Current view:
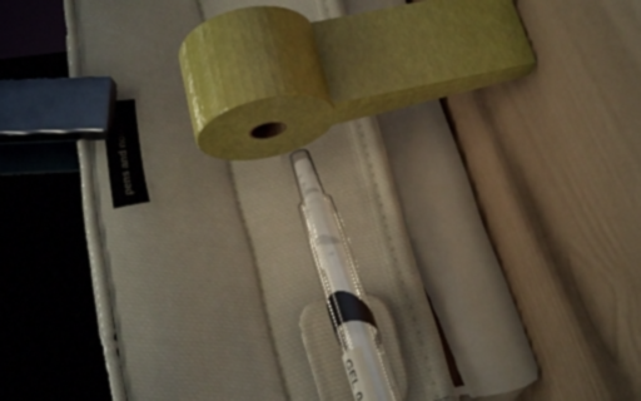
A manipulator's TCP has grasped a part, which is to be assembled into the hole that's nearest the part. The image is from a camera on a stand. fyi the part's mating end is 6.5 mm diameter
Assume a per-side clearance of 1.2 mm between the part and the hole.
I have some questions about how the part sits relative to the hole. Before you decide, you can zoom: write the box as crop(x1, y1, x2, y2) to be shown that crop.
crop(210, 60, 420, 270)
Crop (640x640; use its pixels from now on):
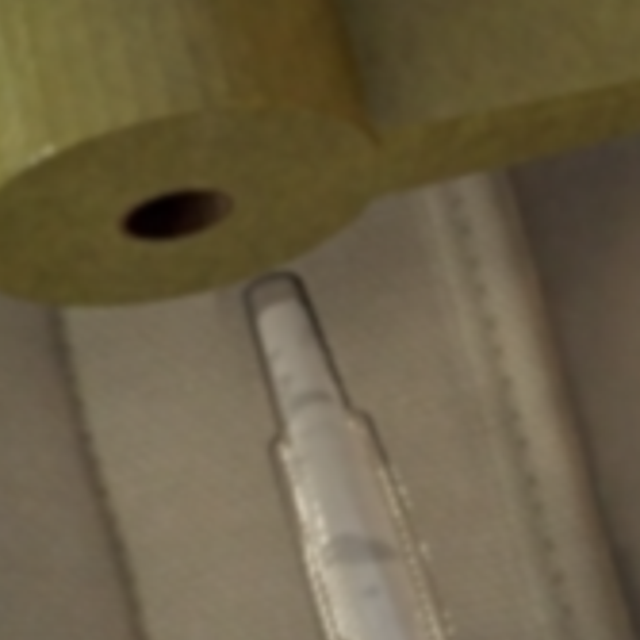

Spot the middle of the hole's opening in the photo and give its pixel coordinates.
x=175, y=215

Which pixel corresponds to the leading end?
x=271, y=287

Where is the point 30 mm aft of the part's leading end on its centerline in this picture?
x=366, y=580

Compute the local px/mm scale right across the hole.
11.6

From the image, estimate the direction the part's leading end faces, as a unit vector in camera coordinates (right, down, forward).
[-0.27, -0.83, 0.49]

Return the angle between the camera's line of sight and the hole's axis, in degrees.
65.6°

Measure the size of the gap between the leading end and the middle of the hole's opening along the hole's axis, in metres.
0.0060 m

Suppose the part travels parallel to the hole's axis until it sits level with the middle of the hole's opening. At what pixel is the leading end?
x=256, y=227

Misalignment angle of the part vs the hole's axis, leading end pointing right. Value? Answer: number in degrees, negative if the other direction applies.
-3.0

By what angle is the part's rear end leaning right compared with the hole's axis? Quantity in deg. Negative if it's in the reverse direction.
+3.0

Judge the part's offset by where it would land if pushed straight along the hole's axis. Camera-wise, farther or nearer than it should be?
Farther

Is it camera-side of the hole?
No.

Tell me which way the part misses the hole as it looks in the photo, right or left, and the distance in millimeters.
Right, 6.7 millimeters

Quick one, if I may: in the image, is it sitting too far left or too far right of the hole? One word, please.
right

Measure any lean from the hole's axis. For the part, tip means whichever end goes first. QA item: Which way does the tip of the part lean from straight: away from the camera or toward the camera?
The tip leans 11.6° away from the camera.

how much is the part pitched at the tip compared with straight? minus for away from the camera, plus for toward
-11.6°
